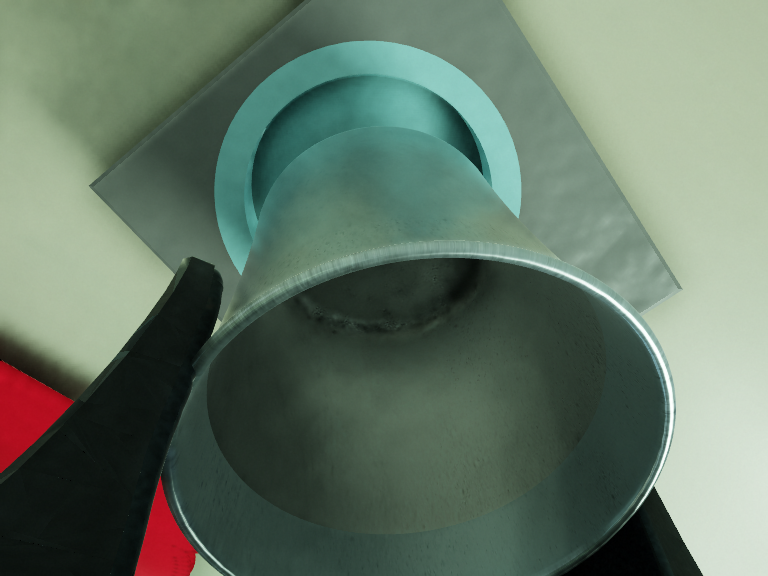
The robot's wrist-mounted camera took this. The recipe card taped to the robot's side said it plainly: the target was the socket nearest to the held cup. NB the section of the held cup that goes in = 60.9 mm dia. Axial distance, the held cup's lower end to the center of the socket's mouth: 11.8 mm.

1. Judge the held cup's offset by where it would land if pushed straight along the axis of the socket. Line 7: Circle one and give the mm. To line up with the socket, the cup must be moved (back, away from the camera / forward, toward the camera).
Forward, toward the camera, 5.6 mm
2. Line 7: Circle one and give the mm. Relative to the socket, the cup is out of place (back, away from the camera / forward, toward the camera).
Back, away from the camera, 5.6 mm
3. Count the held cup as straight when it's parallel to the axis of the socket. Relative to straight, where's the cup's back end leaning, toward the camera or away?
It's leaning away from the camera.
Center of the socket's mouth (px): (369, 204)
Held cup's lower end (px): (378, 237)
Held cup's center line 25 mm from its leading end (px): (388, 288)
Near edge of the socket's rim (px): (356, 74)
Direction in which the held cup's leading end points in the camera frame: [-0.10, -0.52, 0.85]
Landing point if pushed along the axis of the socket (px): (376, 223)
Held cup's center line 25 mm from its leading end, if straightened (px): (382, 274)
